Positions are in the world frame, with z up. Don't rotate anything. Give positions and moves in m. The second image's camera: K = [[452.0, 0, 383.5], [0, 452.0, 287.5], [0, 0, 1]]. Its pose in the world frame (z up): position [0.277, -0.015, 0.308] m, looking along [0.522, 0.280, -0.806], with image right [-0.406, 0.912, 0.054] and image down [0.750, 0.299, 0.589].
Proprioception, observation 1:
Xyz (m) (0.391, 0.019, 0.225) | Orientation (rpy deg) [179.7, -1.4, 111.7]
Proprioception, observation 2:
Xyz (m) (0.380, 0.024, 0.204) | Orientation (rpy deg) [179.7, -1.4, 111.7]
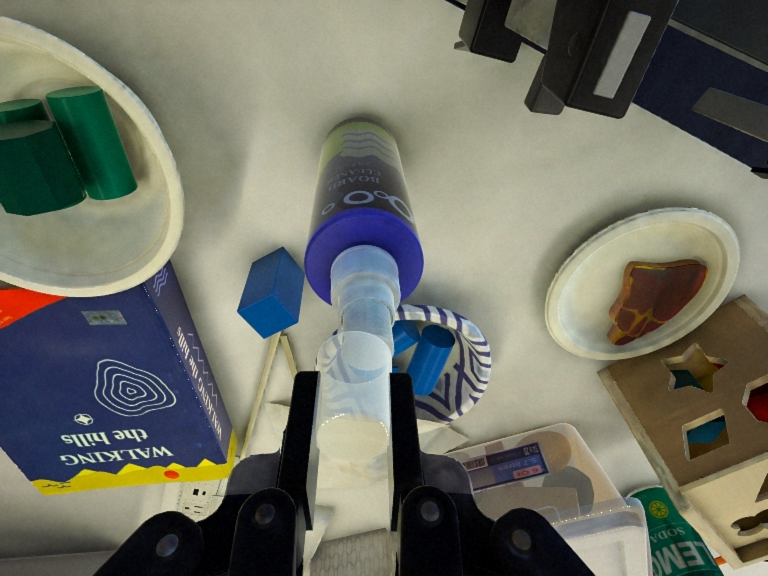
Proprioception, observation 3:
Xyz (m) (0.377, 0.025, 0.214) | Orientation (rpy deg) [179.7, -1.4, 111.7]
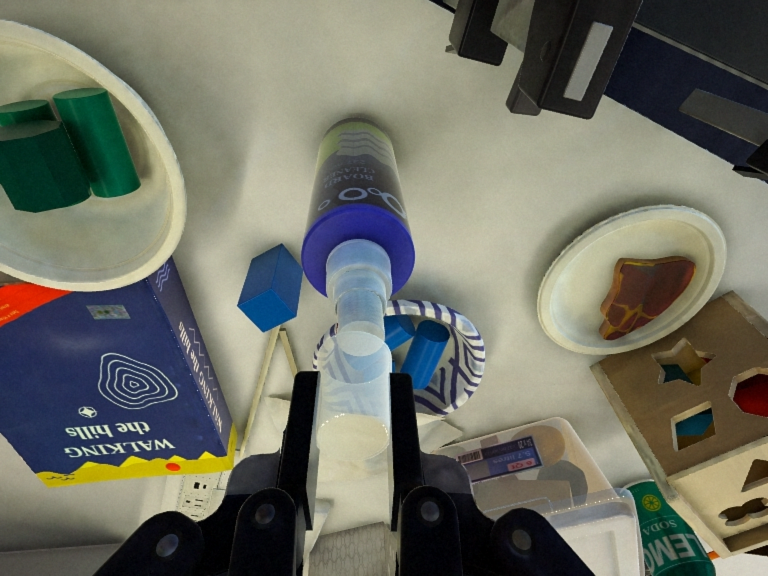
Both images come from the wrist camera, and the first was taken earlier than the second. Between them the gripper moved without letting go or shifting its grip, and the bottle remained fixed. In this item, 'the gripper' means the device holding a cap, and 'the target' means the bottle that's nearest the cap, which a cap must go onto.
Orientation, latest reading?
[179.7, -1.4, 111.7]

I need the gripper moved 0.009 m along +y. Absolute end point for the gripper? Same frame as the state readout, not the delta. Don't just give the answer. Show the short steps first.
Now at (0.377, 0.025, 0.214)
Move by (0.000, 0.009, 0.000)
x: 0.377 + 0.000 = 0.377
y: 0.025 + 0.009 = 0.034
z: 0.214 + 0.000 = 0.214
=> (0.377, 0.034, 0.214)

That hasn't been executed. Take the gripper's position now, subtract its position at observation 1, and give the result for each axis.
(-0.014, 0.006, -0.011)

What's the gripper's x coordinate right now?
0.377
